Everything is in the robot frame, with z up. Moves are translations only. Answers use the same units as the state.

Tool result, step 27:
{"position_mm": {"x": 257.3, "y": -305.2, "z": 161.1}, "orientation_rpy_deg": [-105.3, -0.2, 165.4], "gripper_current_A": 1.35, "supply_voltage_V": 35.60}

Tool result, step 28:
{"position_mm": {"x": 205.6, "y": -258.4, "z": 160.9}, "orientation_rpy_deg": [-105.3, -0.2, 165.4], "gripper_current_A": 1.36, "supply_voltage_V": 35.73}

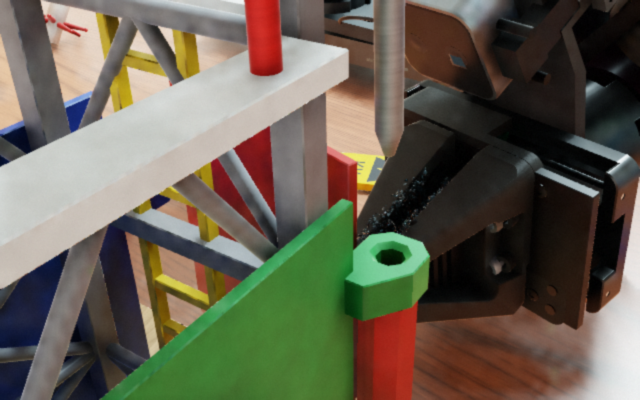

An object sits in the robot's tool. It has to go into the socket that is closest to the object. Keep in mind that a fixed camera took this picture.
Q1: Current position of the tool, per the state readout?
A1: {"x": 205.6, "y": -258.4, "z": 160.9}
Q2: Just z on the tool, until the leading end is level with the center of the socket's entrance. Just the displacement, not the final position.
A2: {"x": 0.0, "y": 0.0, "z": -24.7}
